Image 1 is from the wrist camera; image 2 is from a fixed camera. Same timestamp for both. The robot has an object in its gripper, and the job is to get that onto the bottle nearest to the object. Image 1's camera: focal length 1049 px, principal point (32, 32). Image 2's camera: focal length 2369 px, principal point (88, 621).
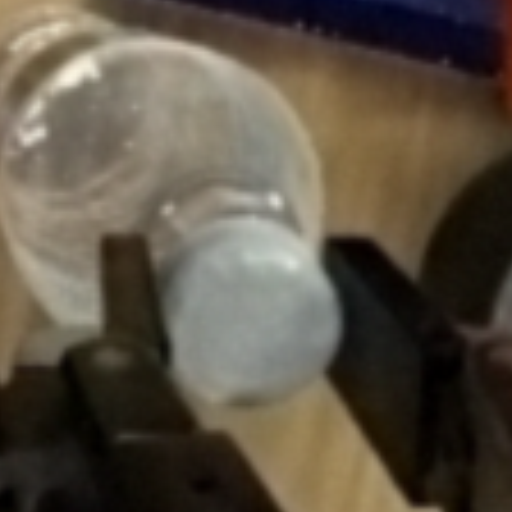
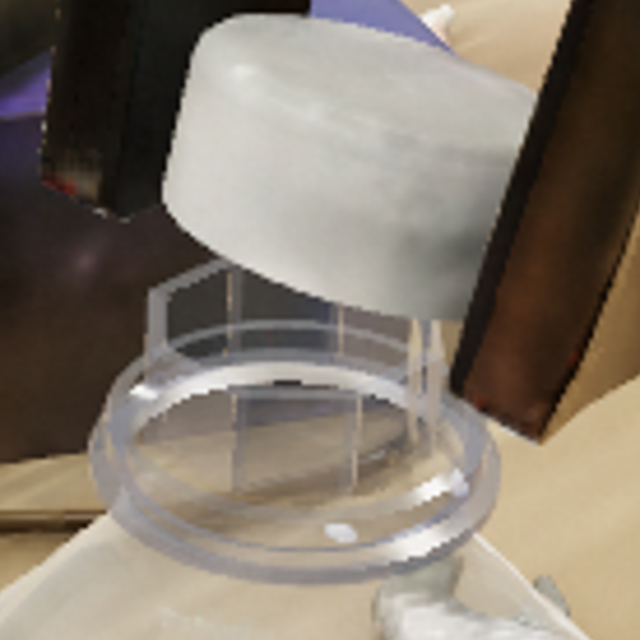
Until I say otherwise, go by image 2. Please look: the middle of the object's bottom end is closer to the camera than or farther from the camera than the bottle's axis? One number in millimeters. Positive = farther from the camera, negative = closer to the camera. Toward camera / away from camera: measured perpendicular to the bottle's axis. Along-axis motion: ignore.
+1.0
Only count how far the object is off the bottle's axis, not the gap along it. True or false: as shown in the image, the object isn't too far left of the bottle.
True
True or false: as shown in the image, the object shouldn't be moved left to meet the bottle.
False
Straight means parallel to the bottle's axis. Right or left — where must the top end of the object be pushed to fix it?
It must be pushed to the left.
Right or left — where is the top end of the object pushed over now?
It is pushed over to the right.
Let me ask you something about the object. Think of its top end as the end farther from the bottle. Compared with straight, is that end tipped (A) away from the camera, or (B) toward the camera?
A
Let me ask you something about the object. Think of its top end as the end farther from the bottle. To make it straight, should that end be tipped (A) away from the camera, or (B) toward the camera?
B
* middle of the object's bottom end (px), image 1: (236, 294)
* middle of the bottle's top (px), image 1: (238, 264)
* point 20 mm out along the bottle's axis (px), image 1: (284, 308)
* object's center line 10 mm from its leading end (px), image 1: (250, 334)
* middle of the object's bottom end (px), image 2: (349, 237)
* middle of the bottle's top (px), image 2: (294, 322)
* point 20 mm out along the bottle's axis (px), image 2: (312, 49)
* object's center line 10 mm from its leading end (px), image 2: (394, 97)
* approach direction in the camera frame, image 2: [0.00, 0.80, 0.60]
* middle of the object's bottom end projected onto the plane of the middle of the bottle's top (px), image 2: (343, 318)
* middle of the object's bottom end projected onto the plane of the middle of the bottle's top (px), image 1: (224, 281)
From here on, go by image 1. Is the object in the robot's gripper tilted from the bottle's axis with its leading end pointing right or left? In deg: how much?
right, 6°
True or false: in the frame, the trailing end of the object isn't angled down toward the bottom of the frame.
False
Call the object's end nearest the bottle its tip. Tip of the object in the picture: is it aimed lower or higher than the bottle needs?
higher
